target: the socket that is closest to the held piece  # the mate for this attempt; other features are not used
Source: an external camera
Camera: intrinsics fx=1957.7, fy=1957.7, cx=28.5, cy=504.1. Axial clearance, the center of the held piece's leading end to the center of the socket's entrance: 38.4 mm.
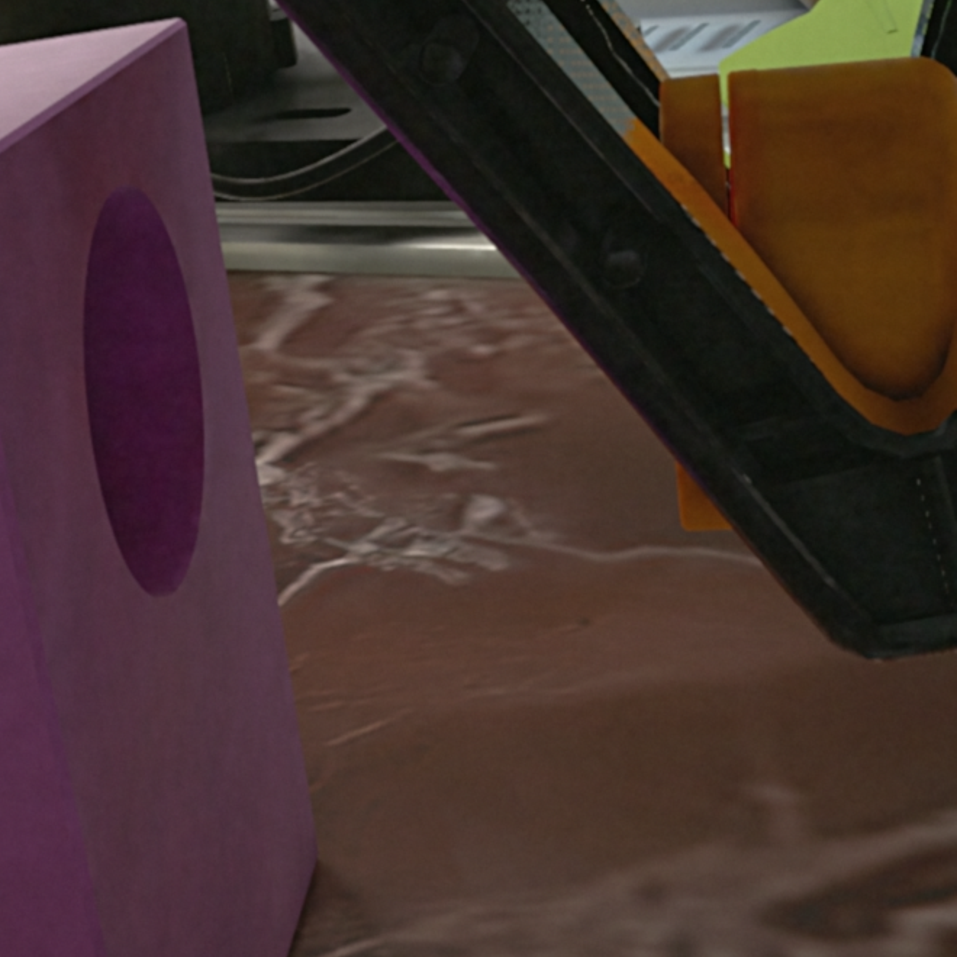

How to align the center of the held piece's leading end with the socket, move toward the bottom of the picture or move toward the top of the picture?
down
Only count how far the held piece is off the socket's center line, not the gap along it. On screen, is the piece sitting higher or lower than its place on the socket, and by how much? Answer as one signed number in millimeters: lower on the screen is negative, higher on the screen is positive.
+3 mm
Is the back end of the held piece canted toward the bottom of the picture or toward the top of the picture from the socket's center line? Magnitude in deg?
down, 1°
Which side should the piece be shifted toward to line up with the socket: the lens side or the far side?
the far side
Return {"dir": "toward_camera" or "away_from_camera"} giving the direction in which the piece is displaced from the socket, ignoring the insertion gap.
{"dir": "toward_camera"}
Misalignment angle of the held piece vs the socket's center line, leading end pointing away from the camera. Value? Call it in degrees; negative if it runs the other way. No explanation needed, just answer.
0
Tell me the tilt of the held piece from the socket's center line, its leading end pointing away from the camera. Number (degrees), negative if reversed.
0
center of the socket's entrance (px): (149, 392)
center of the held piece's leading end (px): (672, 306)
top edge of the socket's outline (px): (130, 184)
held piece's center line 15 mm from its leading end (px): (914, 288)
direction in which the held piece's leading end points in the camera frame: [-0.94, 0.04, 0.34]
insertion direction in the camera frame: [-0.94, 0.07, 0.34]
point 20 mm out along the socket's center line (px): (412, 367)
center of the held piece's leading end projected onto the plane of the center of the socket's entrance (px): (130, 360)
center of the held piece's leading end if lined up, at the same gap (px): (676, 343)
